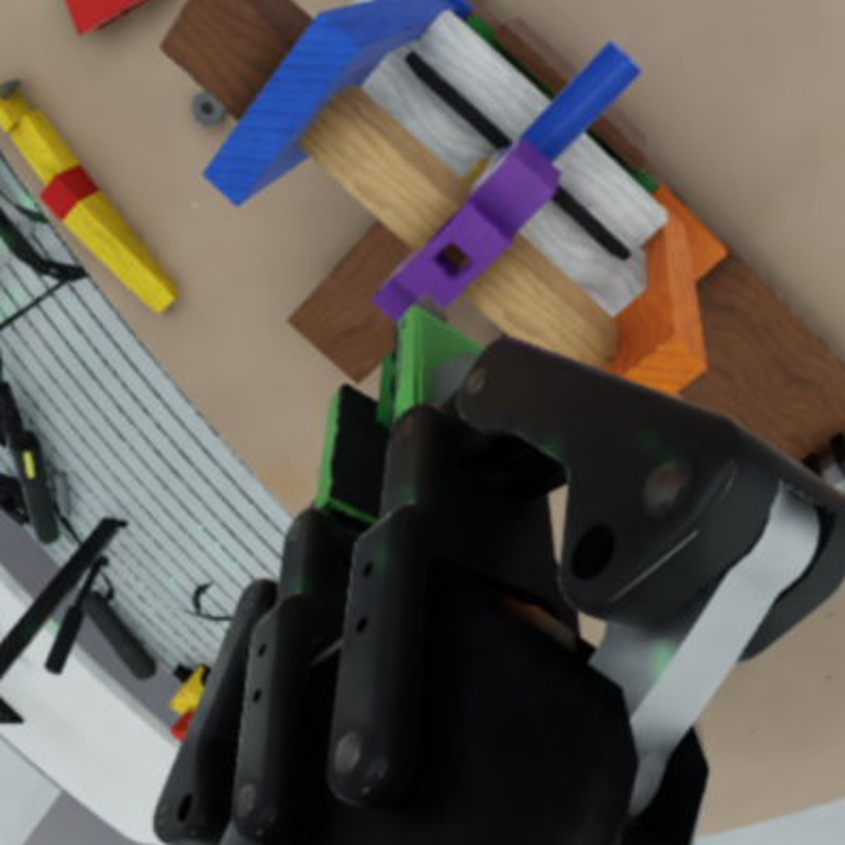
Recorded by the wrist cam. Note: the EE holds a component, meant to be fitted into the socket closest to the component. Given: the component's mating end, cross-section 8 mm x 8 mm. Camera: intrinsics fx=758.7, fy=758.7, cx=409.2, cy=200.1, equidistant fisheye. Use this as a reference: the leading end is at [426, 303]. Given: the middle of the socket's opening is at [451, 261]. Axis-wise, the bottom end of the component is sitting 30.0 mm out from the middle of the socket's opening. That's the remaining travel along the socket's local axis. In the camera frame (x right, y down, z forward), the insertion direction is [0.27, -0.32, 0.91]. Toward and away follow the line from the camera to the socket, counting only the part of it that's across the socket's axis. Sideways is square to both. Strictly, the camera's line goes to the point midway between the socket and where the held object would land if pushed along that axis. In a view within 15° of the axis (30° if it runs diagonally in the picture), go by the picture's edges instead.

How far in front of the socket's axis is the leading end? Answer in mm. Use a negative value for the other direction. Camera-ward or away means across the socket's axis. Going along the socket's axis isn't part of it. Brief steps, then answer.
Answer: Leading end at [426, 303], socket at [451, 261]
Gap along the axis ≈ 30.0 mm
Pushed straight in, it lands at [451, 261]
Its miss has a component of 0.6 px toward the viewer
Scale that way ≈ 2.91 px/mm
Offset = 0.6 / 2.91 = 0.2 mm
Final answer: 0.2

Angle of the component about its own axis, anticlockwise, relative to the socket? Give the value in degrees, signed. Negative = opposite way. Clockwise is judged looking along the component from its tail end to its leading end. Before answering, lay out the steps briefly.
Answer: Across its leading end, its midline runs from [418, 309] to [435, 298]
Matched to the socket, that would run from [419, 311] to [433, 296]
So it's rolled about 12° clockwise
Final answer: -12
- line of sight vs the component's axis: 30°
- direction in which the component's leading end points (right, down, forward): [0.03, -0.38, 0.92]
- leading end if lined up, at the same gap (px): [426, 304]
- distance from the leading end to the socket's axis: 0.2 mm
